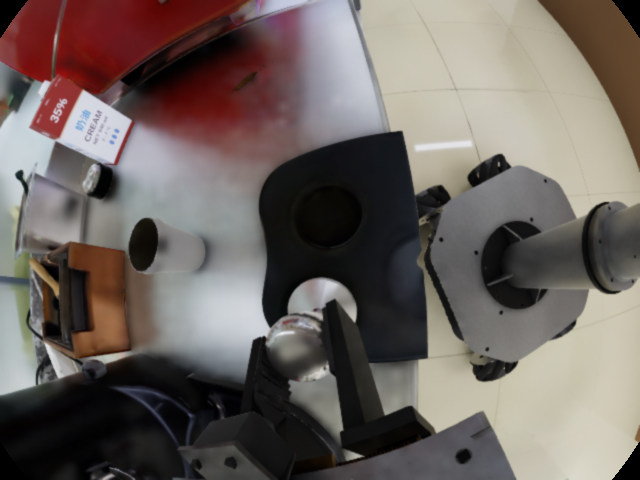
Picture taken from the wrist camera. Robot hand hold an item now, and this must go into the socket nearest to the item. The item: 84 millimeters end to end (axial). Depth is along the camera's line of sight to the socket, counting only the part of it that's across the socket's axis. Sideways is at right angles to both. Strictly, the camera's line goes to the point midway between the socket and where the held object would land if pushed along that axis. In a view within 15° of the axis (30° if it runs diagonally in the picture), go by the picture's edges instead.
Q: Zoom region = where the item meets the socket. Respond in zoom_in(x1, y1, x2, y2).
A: zoom_in(240, 230, 410, 400)
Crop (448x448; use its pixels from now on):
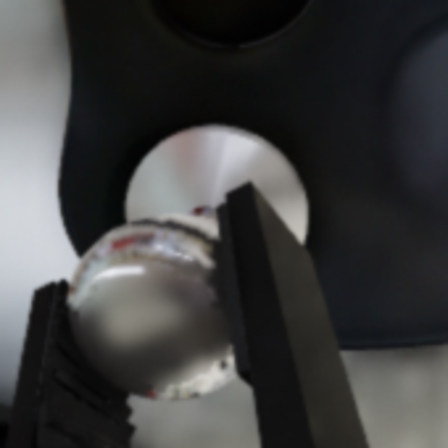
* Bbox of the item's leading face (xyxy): [130, 124, 307, 294]
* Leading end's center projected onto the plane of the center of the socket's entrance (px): (223, 210)
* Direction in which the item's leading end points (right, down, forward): [0.17, -0.04, 0.98]
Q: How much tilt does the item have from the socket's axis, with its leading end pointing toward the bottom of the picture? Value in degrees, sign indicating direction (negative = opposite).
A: -13
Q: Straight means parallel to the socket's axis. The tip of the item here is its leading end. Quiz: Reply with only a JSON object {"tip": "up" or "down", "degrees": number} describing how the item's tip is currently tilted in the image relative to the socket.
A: {"tip": "up", "degrees": 13}
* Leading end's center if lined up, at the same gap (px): (189, 225)
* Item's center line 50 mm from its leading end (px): (185, 272)
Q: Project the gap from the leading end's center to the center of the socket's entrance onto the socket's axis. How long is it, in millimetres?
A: Can't tell exactly from this far: probably 3 to 27 mm. A closer look would settle it.
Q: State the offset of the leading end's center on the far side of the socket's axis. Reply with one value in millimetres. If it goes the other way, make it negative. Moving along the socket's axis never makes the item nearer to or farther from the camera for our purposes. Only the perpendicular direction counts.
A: -10.4
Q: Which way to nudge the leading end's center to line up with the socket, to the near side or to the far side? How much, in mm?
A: Far side, 10.4 mm
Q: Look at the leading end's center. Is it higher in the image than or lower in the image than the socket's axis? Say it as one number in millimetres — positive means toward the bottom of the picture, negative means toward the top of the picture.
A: -0.3
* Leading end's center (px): (217, 213)
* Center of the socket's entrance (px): (196, 222)
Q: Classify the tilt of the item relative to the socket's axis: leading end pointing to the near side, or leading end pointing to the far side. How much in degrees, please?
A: Far side, 1 deg
